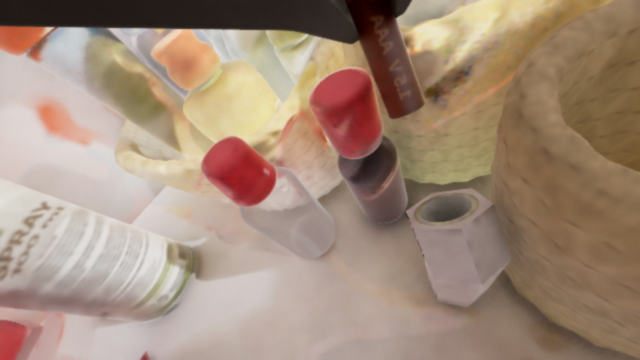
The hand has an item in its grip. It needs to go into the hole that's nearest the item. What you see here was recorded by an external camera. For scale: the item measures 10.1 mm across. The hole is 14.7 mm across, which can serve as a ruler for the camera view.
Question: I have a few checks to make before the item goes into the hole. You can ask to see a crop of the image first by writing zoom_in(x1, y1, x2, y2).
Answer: zoom_in(230, 0, 550, 320)
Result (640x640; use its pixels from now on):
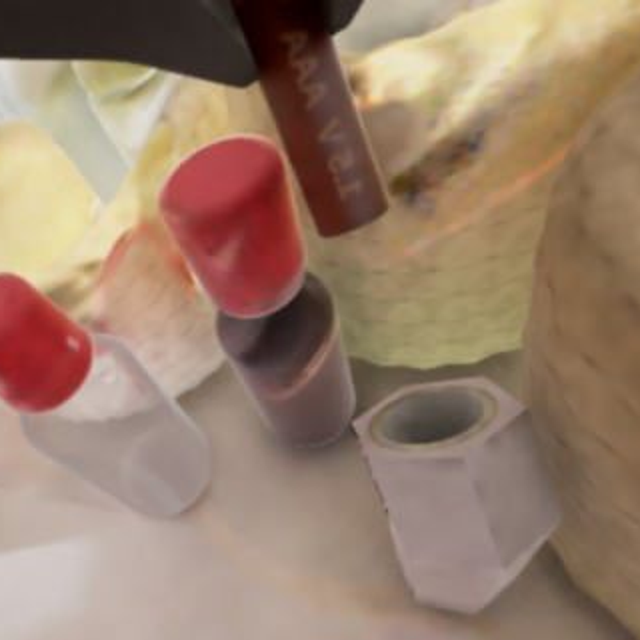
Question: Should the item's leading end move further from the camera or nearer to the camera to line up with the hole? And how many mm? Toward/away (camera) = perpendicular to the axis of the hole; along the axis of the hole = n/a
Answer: 3.2 mm nearer
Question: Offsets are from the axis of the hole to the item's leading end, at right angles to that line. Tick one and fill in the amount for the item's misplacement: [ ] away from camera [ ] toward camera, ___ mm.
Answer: Away from camera, 3.2 mm
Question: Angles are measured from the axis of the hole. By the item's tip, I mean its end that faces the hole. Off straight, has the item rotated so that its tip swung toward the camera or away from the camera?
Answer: Away from the camera
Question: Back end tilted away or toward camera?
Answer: toward
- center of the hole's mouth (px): [428, 416]
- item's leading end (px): [355, 223]
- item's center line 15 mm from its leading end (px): [316, 120]
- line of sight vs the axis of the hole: 60.4°
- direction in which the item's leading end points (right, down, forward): [0.45, 0.85, 0.27]
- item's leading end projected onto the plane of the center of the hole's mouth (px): [423, 406]
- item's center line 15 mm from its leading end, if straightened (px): [316, 120]
